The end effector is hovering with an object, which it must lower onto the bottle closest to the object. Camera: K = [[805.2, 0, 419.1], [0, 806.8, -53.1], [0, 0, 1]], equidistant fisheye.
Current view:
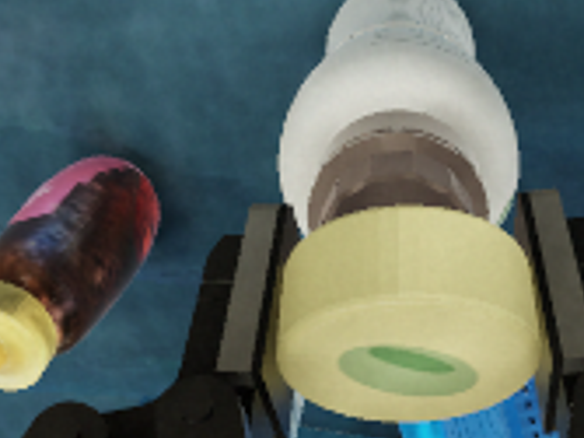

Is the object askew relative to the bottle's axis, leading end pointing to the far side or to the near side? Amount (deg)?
27 degrees to the near side
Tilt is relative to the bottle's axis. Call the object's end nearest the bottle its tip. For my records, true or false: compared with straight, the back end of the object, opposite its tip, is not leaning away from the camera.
False
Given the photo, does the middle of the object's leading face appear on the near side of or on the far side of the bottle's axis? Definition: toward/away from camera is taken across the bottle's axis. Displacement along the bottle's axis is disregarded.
near side
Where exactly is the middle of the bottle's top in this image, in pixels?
[398, 247]
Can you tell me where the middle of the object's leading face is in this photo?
[406, 278]
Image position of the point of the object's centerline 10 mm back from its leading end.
[408, 328]
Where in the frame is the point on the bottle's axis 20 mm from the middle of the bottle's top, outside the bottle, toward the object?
[397, 292]
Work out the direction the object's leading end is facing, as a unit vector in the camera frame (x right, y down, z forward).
[-0.03, -0.53, 0.85]
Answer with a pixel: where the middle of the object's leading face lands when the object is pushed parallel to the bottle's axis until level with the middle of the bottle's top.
[405, 196]
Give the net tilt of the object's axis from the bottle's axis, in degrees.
27
